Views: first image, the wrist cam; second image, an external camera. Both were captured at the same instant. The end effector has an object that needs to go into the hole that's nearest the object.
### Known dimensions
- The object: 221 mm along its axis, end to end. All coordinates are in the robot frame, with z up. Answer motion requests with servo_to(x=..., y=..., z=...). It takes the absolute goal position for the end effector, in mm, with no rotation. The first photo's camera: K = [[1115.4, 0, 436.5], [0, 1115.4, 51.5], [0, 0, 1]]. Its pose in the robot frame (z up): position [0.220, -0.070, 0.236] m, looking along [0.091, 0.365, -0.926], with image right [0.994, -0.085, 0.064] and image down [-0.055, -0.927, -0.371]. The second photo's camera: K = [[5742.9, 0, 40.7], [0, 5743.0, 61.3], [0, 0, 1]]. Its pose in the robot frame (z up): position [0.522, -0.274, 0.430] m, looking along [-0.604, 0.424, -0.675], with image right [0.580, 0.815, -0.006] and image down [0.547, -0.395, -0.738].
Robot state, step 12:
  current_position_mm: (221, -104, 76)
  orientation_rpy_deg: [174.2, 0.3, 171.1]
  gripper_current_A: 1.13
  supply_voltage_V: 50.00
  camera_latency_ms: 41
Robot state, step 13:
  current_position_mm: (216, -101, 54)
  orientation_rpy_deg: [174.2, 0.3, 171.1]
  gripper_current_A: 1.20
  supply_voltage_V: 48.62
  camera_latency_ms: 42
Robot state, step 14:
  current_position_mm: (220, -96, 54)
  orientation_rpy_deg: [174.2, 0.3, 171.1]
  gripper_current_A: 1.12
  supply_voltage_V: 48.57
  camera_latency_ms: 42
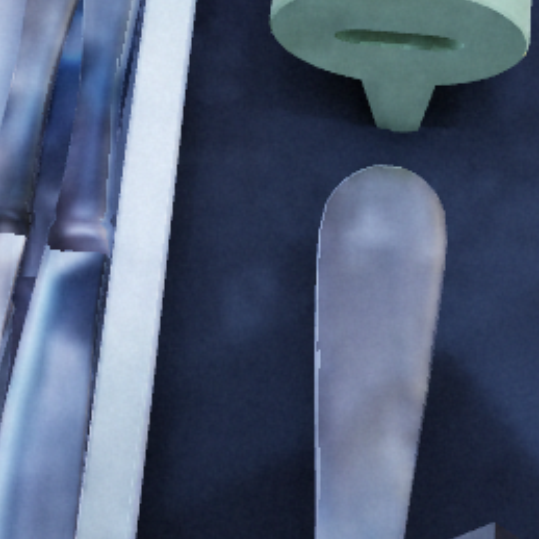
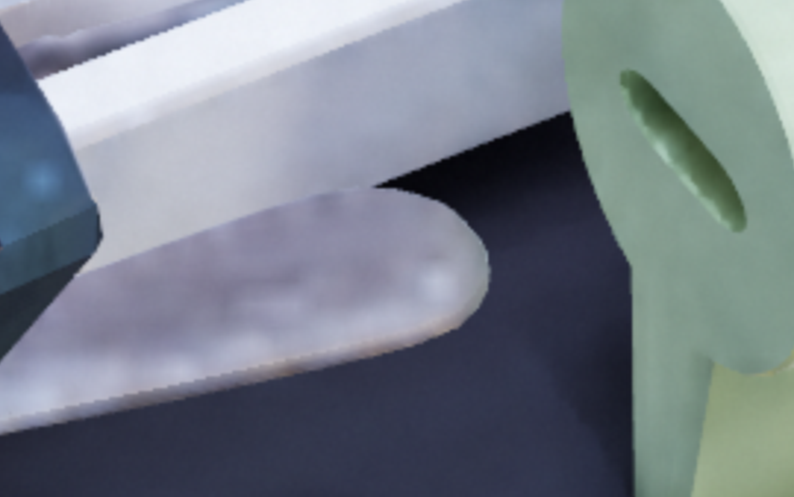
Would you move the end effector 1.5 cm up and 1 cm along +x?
servo_to(x=230, y=-96, z=69)

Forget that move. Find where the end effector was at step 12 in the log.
(221, -104, 76)
